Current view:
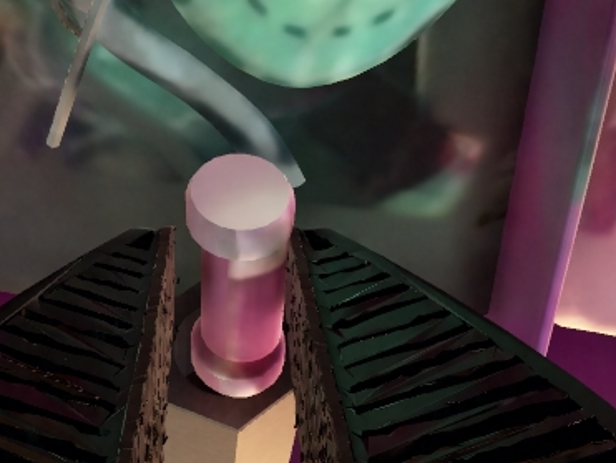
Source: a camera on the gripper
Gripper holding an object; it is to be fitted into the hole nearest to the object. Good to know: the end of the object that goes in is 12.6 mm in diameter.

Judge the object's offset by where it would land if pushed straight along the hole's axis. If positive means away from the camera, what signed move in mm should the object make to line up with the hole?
+2.2 mm
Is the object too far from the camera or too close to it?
Too close to the camera, by 2.2 mm.
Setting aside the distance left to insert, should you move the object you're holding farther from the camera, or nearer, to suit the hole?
Farther
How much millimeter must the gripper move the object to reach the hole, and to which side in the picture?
1.9 mm to the left
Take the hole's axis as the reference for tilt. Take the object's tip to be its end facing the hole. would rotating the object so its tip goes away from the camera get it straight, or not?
yes
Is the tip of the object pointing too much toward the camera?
Yes
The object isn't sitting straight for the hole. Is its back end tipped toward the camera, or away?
Away
